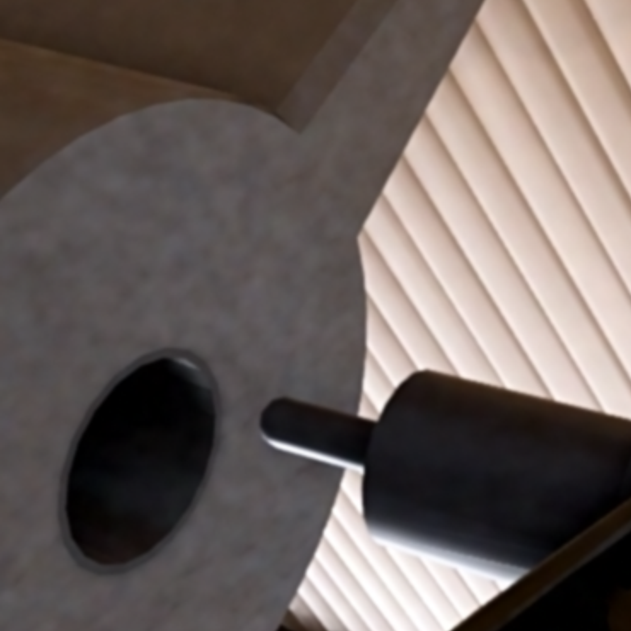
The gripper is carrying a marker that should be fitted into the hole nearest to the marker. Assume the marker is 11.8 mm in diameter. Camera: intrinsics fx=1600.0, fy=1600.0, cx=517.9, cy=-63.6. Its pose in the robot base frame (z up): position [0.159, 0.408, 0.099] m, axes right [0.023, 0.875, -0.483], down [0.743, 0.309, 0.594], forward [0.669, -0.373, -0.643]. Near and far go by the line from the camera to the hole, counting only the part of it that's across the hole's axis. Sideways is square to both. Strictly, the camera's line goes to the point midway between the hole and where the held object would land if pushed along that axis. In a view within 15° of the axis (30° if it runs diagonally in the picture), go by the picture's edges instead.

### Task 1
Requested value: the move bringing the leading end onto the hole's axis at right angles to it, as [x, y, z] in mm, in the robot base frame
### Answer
[5.8, 1.4, 2.3]

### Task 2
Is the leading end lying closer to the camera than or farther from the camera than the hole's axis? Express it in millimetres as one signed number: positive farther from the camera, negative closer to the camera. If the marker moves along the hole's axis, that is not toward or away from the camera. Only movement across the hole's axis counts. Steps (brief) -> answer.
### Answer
Leading end at (263, 416), hole at (144, 460)
Gap along the axis ≈ 10.1 mm
Pushed straight in, it lands at (133, 367)
Its miss has a component of 46.8 px closer to the camera
Scale that way ≈ 10.66 px/mm
Offset = 46.8 / 10.66 = 4.4 mm
Answer: -4.4

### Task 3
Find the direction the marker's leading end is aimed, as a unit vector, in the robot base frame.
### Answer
[0.22, -0.97, 0.08]

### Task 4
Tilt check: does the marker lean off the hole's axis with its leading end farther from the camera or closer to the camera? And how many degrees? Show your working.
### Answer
If it were straight, the marker would be seen about 55° from end-on
It's seen about 57° from end-on
Its tail end leans 57 - 55 = 2° farther from the camera, so its leading end points closer to the camera
Answer: 2° closer

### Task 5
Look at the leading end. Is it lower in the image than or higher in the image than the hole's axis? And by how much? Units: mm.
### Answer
4.6 mm higher

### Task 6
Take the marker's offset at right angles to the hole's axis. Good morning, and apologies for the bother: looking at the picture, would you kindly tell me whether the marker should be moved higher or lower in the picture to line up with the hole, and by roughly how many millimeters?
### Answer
Lower, by 4.6 mm

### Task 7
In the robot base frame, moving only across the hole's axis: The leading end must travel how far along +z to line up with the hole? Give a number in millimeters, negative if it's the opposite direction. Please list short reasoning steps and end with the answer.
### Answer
Move down in the image ≈ 4.6 mm, along [0.41, 0.10, 0.91]
Move farther from the camera ≈ 4.4 mm, along [0.88, 0.21, -0.42]
z: 4.6 × 0.91 + 4.4 × -0.42 = 2.3 mm
Answer: 2.3

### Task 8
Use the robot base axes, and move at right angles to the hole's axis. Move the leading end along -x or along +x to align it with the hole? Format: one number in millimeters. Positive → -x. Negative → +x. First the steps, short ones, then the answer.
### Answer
Move down in the image ≈ 4.6 mm, along [0.41, 0.10, 0.91]
Move farther from the camera ≈ 4.4 mm, along [0.88, 0.21, -0.42]
x: 4.6 × 0.41 + 4.4 × 0.88 = 5.8 mm
Answer: -5.8

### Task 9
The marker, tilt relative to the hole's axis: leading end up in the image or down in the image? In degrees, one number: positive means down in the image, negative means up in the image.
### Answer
4
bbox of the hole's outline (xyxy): [66, 357, 214, 564]
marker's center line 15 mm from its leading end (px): (500, 481)
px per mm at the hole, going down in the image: 17.8
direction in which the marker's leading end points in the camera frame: [-0.89, -0.09, 0.46]
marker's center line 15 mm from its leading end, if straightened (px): (488, 500)
